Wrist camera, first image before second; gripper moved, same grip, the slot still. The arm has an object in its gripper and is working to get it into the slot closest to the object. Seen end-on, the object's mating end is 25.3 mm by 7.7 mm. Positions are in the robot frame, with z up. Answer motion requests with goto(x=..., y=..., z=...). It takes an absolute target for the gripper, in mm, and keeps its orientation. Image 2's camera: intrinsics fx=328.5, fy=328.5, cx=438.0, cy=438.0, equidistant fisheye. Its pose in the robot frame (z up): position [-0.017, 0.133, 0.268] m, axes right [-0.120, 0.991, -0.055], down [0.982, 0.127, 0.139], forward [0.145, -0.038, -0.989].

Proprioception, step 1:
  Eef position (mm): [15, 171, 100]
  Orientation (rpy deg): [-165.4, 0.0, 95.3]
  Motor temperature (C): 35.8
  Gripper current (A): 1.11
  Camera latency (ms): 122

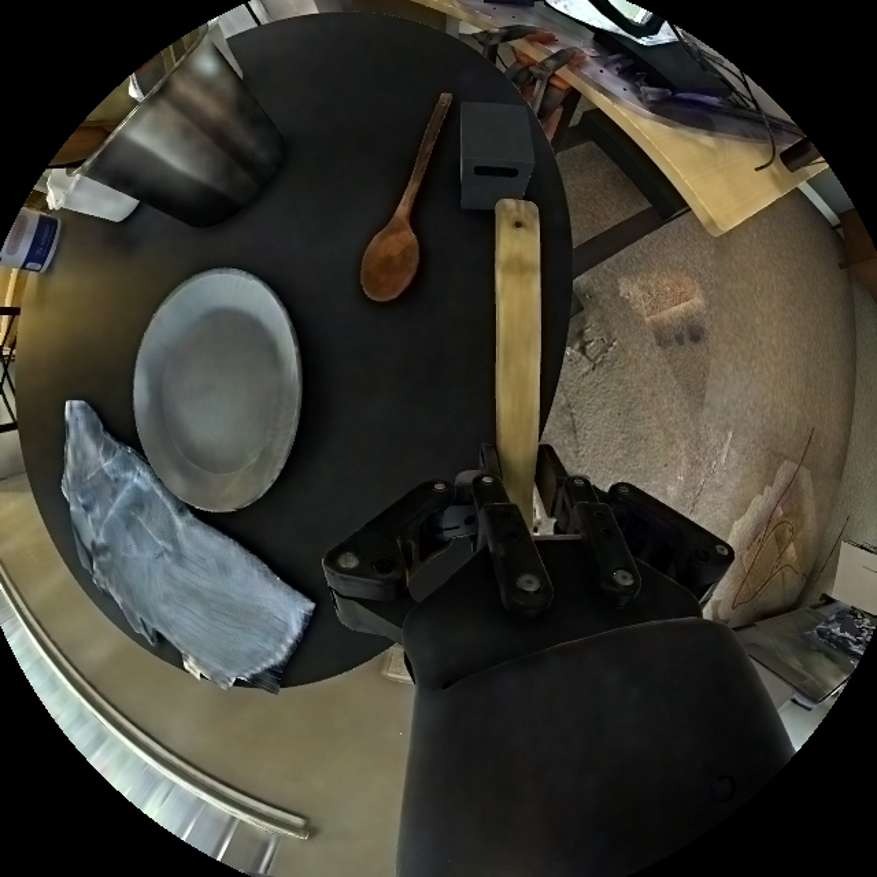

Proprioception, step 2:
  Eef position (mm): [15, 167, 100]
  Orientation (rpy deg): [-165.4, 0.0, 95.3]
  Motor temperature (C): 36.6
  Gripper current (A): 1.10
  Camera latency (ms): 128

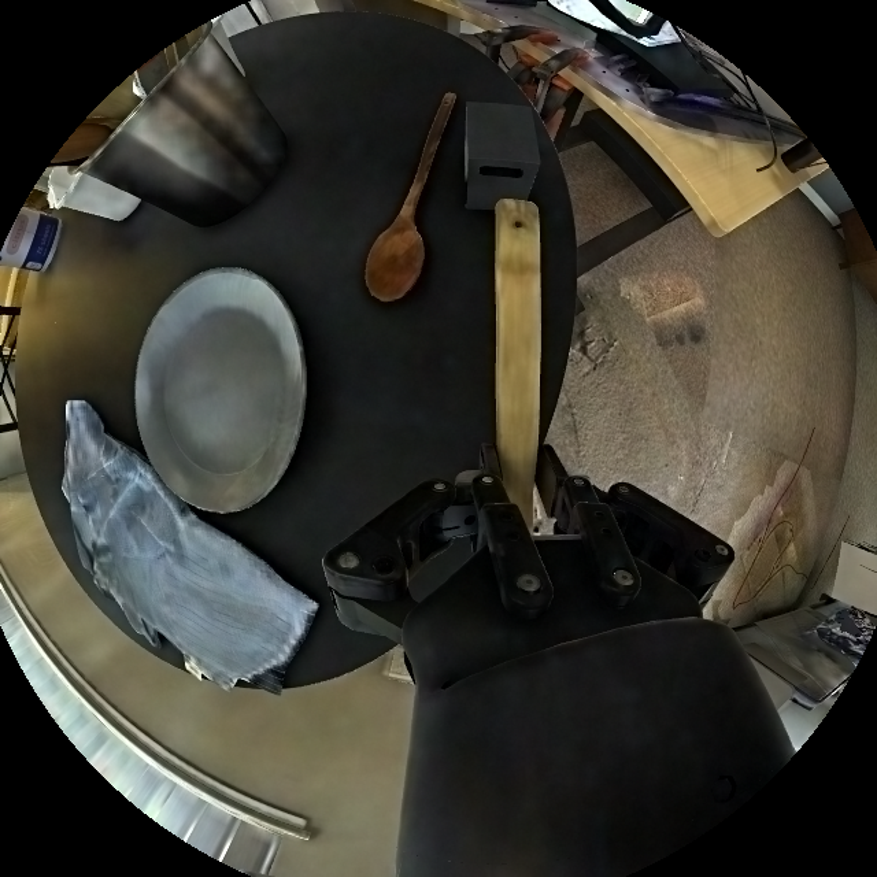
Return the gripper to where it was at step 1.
goto(x=15, y=171, z=100)
